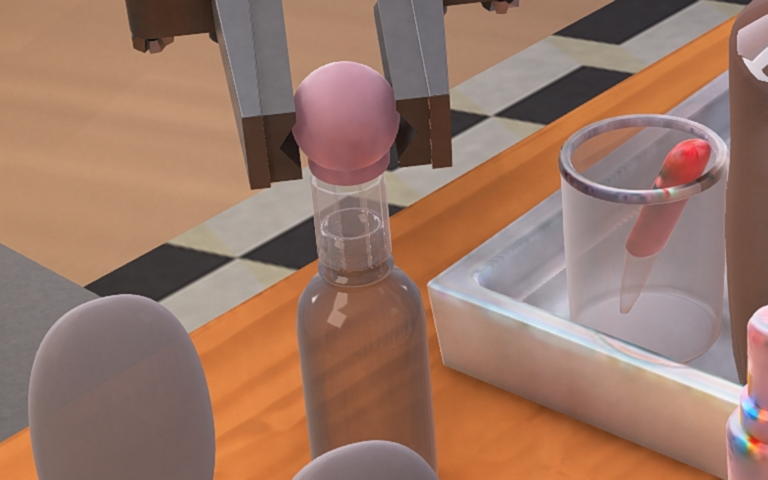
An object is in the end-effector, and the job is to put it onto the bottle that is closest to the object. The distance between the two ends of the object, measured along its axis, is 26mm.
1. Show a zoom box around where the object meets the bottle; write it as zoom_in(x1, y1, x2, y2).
zoom_in(220, 20, 450, 250)
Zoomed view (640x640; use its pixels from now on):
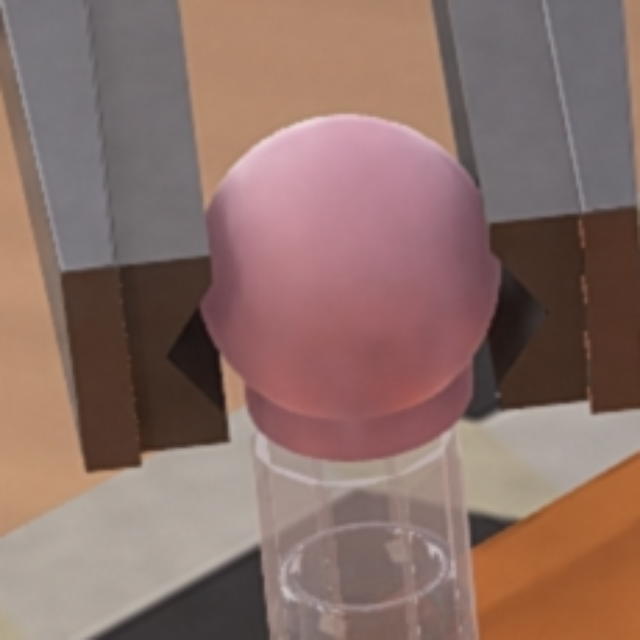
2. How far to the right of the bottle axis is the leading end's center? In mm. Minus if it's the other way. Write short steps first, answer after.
Leading end at (359, 393), bottle at (354, 436)
Gap along the axis ≈ 4.0 mm
Pushed straight on, it lands at (363, 434)
Its miss has a component of 9.0 px to the right
Scale that way ≈ 11.82 px/mm
Offset = 9.0 / 11.82 = 0.8 mm
Final answer: +0.8
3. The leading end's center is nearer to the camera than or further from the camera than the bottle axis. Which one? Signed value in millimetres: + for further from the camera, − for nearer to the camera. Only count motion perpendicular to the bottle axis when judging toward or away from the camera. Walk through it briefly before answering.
Leading end at (359, 393), bottle at (354, 436)
Gap along the axis ≈ 4.0 mm
Pushed straight on, it lands at (363, 434)
Its miss has a component of 0.6 px further from the camera
Scale that way ≈ 5.78 px/mm
Offset = 0.6 / 5.78 = 0.1 mm
Final answer: +0.1
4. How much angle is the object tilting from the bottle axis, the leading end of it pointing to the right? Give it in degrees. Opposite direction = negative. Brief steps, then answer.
Leading end at (359, 393)
20 mm back along its center line: (341, 200)
If it were straight, that would be at (339, 182)
The difference has a component of 0.0 px to the left
At about 12.14 px/mm, that's 0.0 / 12.14 = 0.0 mm
Its upper end leans asin(0.0 / 20) = 0° that way
Final answer: 0
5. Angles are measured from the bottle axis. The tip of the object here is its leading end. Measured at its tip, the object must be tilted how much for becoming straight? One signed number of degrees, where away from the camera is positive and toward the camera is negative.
-8°
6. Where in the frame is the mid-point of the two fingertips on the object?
(355, 322)
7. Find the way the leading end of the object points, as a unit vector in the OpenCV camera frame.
[0.07, 0.77, 0.63]
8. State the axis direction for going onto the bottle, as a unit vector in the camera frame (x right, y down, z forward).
[0.08, 0.85, 0.51]
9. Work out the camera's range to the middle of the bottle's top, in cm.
52.4 cm
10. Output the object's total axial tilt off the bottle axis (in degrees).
8°
